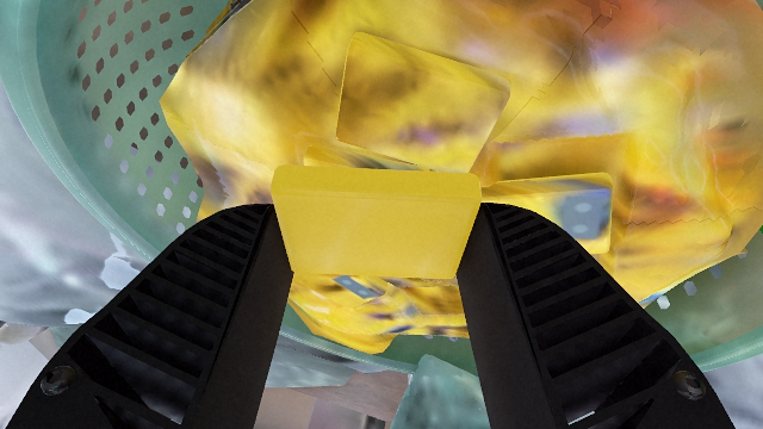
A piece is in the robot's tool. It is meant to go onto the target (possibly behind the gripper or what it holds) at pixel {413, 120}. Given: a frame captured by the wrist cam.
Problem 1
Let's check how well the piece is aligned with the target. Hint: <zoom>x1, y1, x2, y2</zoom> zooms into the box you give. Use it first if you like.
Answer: <zoom>150, 0, 540, 390</zoom>
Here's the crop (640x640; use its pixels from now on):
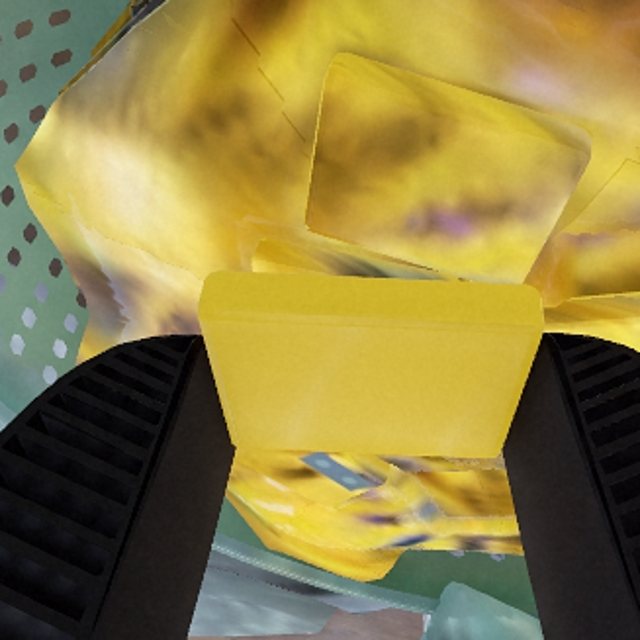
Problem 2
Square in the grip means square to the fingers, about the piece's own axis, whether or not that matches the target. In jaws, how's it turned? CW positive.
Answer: +2°
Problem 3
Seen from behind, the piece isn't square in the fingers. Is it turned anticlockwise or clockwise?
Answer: clockwise
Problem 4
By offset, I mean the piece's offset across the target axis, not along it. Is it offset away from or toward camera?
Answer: Away
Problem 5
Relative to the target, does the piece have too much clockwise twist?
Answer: No.
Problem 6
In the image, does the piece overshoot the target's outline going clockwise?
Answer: No.
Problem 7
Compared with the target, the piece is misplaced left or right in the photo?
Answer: Left
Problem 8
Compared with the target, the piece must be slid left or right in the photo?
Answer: Right
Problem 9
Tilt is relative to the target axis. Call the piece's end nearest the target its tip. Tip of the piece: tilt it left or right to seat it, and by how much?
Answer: Right by 11°
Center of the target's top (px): [431, 198]
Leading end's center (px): [370, 354]
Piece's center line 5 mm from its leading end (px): [368, 384]
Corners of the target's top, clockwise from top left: [322, 70], [596, 155], [516, 298], [300, 232]
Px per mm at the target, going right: 6.3
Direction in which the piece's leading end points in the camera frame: [0.03, -0.80, 0.61]
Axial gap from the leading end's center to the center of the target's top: 30 mm
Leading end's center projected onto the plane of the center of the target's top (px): [412, 208]
